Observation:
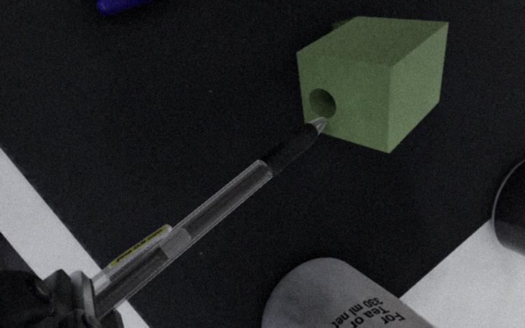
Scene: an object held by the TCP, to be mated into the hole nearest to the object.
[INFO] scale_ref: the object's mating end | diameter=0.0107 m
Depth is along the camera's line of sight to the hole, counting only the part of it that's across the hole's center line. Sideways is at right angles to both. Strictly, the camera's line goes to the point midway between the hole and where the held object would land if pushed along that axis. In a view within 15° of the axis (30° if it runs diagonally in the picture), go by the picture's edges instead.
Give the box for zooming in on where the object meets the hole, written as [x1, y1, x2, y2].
[260, 80, 380, 200]
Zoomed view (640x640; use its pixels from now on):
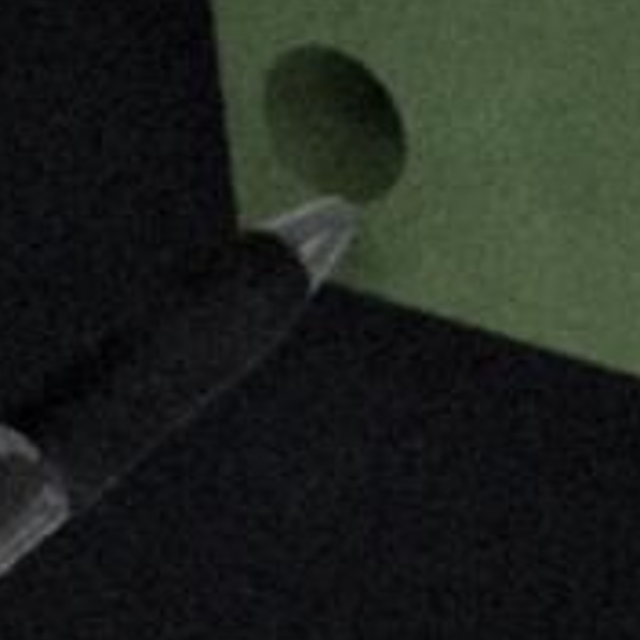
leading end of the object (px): x=342, y=211
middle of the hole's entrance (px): x=332, y=125
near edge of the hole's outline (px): x=383, y=85
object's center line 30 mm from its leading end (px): x=110, y=401
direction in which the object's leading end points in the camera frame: [0.72, -0.58, 0.39]
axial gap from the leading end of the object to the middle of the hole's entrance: 4 mm
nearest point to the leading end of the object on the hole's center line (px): x=309, y=143
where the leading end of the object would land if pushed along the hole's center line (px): x=365, y=193

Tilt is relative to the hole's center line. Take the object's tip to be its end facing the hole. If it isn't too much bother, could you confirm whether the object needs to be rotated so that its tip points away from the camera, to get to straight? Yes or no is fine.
Yes

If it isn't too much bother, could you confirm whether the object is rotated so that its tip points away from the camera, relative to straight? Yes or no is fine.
No

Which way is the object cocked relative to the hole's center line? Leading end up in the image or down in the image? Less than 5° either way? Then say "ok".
ok
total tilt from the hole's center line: 9°
